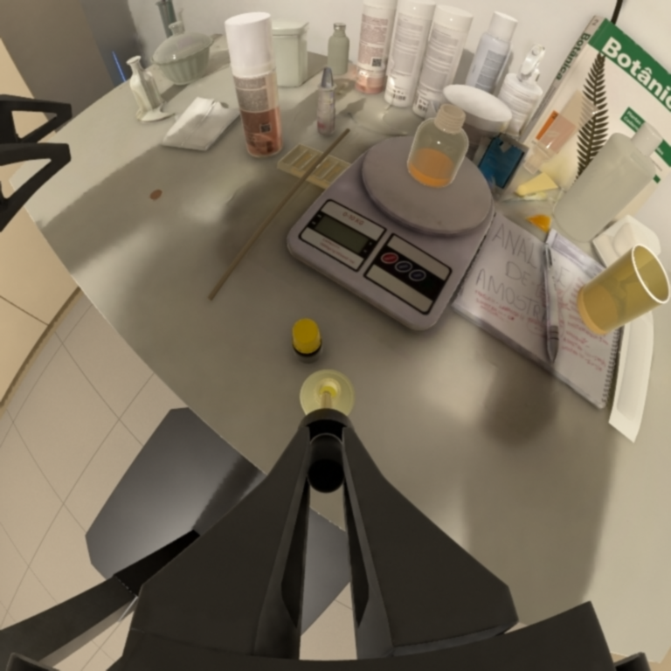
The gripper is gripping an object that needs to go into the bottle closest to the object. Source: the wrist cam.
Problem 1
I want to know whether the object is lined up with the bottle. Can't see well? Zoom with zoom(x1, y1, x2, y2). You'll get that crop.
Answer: zoom(290, 330, 390, 430)
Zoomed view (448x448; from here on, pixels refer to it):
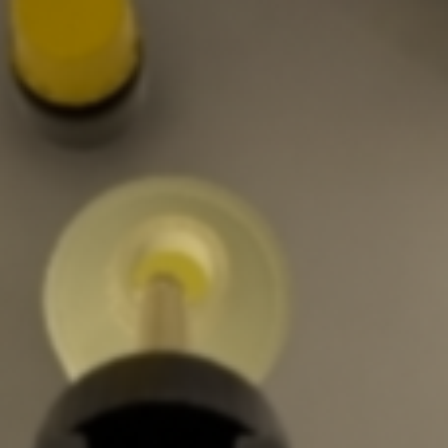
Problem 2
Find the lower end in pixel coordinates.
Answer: (162, 287)
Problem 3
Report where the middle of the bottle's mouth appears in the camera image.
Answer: (172, 269)
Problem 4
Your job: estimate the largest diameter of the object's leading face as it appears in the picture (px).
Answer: 43
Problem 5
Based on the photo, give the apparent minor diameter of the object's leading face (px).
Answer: 41
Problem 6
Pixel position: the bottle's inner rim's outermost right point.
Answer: (212, 269)
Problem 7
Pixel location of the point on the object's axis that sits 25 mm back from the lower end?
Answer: (162, 347)
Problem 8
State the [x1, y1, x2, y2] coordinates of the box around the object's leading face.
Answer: [141, 266, 184, 307]
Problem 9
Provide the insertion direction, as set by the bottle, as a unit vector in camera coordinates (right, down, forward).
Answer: [-0.04, 0.32, 0.95]
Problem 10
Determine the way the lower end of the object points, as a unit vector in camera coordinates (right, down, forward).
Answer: [-0.03, -0.10, 1.00]
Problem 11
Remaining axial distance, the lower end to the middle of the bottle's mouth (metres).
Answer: Hard to tell from nearly end-on: about 0.0110 to 0.0330 m. A look from the side would help.
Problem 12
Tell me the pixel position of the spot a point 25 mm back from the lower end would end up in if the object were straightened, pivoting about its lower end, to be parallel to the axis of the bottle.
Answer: (165, 254)
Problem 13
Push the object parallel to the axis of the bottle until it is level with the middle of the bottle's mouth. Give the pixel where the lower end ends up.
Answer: (161, 308)
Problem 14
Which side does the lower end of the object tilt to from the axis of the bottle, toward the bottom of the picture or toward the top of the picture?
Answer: Up
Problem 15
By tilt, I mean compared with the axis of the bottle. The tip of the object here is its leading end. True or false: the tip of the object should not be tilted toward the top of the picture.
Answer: True
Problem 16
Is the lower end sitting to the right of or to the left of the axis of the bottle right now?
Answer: Left
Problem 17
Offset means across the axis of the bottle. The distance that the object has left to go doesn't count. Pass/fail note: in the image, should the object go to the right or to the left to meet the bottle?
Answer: To the right
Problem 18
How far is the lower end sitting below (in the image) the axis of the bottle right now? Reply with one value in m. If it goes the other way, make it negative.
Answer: 0.0057
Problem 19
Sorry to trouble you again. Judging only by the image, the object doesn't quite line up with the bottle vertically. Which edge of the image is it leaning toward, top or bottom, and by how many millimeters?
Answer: Bottom, 5.7 mm
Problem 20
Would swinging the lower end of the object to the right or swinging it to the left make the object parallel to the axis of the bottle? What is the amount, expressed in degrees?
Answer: 1 degree left
